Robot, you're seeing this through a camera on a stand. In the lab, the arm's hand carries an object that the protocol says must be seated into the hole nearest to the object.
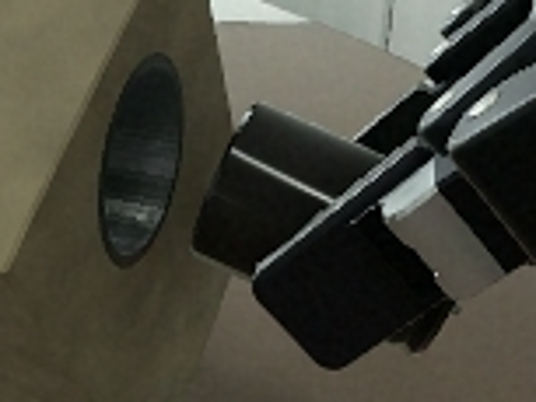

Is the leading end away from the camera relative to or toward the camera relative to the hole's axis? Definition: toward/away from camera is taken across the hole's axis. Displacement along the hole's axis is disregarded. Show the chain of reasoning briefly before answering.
Leading end at (224, 177), hole at (145, 161)
Gap along the axis ≈ 8.5 mm
Pushed straight in, it lands at (179, 169)
Its miss has a component of 34.8 px away from the camera
Scale that way ≈ 1.93 px/mm
Offset = 34.8 / 1.93 = 18.0 mm
=> away

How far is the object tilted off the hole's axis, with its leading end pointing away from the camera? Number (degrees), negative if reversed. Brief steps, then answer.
If it were straight, the object would be seen about 75° from end-on
It's seen about 83° from end-on
Its tail end leans 83 - 75 = 8° away from the camera, so its leading end points toward the camera
=> -8

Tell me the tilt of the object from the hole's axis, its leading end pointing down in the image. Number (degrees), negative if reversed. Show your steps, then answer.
Leading end at (224, 177)
10 mm back along its center line: (276, 200)
If it were straight, that would be at (278, 188)
The difference has a component of 12.2 px down in the image
At about 5.69 px/mm, that's 12.2 / 5.69 = 2.1 mm
Its tail end leans asin(2.1 / 10) = 12° that way, so its leading end points up in the image
=> -12
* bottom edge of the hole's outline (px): (128, 255)
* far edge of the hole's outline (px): (175, 167)
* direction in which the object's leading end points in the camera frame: [-0.89, -0.42, 0.19]
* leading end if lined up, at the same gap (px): (195, 170)
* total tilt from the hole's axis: 15°
